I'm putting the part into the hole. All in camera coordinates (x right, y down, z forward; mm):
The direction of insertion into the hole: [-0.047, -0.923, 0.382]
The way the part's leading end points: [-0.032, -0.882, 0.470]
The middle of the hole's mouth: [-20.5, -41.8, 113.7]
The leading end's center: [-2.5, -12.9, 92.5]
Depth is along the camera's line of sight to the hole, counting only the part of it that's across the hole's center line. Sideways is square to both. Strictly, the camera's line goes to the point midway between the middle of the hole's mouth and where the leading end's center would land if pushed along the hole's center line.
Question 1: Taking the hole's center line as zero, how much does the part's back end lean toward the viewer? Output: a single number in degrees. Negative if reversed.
5
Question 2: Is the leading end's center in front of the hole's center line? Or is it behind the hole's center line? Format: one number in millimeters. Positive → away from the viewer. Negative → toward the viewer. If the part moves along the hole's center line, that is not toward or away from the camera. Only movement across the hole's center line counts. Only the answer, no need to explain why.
-10.2
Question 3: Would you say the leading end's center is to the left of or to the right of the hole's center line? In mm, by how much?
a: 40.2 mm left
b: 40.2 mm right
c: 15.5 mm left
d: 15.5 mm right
d
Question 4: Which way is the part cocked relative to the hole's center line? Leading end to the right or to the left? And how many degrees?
Right, 1 deg
